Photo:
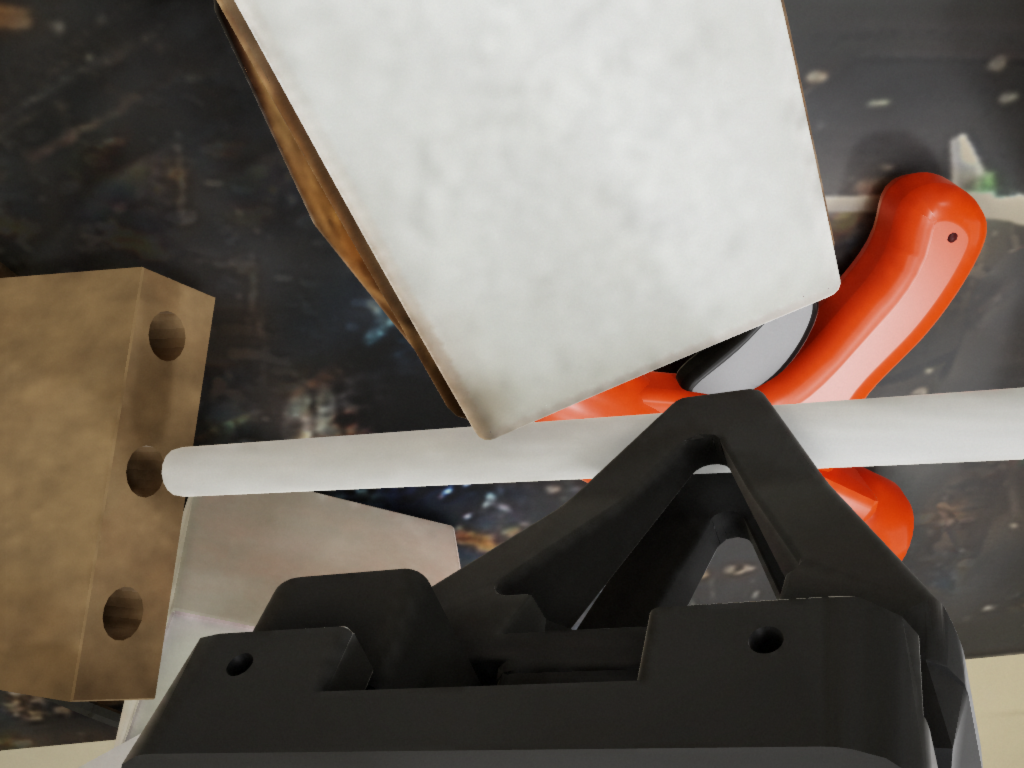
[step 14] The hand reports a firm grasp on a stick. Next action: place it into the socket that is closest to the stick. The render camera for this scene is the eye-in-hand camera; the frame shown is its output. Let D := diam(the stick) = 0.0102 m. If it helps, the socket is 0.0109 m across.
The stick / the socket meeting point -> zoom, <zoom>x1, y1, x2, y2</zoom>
<zoom>70, 320, 340, 590</zoom>
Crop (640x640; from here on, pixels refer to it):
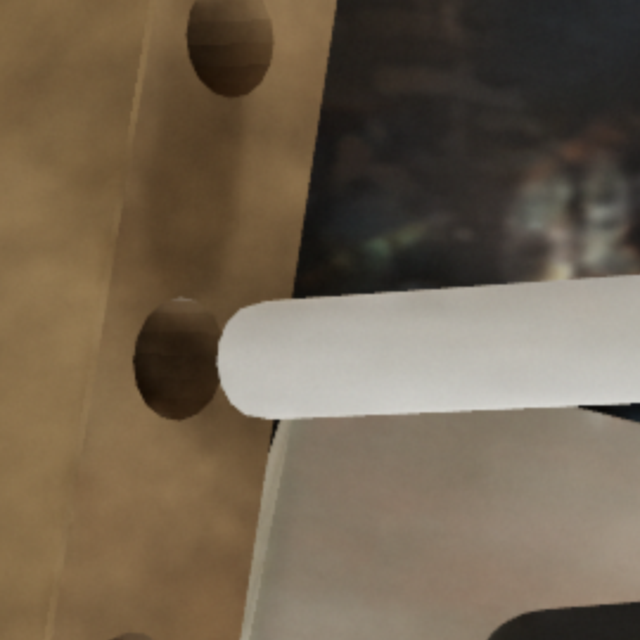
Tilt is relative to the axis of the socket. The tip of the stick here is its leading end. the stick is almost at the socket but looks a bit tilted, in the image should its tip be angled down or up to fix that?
its tip should be angled up.
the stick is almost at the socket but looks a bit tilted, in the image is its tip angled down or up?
its tip is angled down.
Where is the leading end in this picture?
[258, 360]
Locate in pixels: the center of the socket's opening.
[180, 359]
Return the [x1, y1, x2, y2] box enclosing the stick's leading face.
[216, 303, 298, 418]
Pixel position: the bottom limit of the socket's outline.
[176, 420]
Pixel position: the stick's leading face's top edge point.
[258, 301]
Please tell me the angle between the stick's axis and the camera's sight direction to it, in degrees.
47 degrees
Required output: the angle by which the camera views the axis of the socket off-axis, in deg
45 degrees
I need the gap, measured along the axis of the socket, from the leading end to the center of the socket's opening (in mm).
9.5 mm
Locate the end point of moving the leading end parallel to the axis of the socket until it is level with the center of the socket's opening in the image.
[178, 358]
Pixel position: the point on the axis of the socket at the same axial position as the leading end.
[259, 361]
